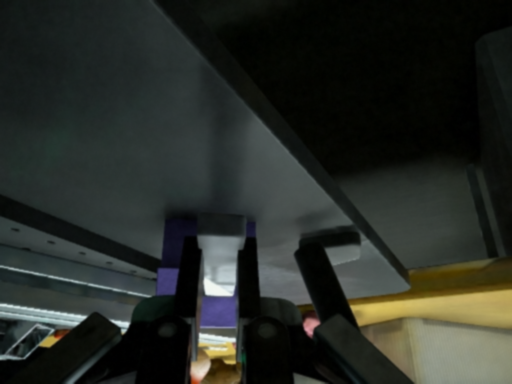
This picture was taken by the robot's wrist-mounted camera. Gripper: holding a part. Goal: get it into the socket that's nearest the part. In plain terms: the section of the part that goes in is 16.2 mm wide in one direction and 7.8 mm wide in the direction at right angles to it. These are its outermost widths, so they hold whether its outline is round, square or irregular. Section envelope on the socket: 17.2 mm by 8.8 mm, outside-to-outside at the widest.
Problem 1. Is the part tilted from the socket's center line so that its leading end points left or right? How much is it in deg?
1° right
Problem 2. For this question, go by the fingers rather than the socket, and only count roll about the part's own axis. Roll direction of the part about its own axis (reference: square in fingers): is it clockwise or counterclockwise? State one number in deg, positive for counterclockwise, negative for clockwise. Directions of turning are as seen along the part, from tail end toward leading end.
0
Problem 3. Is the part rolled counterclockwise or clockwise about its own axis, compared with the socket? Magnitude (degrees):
0°
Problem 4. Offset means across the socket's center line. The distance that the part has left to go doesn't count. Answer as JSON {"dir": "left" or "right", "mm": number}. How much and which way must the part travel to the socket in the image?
{"dir": "left", "mm": 2.4}
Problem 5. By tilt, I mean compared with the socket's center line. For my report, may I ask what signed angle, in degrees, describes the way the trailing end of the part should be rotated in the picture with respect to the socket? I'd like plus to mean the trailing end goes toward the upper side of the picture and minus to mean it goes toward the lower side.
-8°
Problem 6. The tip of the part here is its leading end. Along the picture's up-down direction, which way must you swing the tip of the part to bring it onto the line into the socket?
Upward
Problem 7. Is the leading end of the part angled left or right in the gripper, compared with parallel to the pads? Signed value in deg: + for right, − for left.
-1
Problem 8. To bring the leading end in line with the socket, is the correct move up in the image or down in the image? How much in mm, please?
0.6 mm up
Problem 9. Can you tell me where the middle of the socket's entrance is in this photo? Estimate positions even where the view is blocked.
[215, 288]
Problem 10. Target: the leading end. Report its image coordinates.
[219, 289]
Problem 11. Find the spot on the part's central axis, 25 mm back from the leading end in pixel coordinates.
[220, 281]
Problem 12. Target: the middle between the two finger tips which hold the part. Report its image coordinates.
[220, 257]
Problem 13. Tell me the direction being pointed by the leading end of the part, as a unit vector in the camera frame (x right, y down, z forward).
[-0.09, 0.37, 0.92]
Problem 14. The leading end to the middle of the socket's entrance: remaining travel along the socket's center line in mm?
Can't tell exactly from nearly end-on: roughly 0 to 20 mm. A look from the side would settle it.
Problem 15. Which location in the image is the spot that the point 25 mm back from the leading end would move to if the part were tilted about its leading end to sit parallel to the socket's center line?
[220, 288]
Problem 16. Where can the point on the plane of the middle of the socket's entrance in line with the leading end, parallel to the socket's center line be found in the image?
[219, 289]
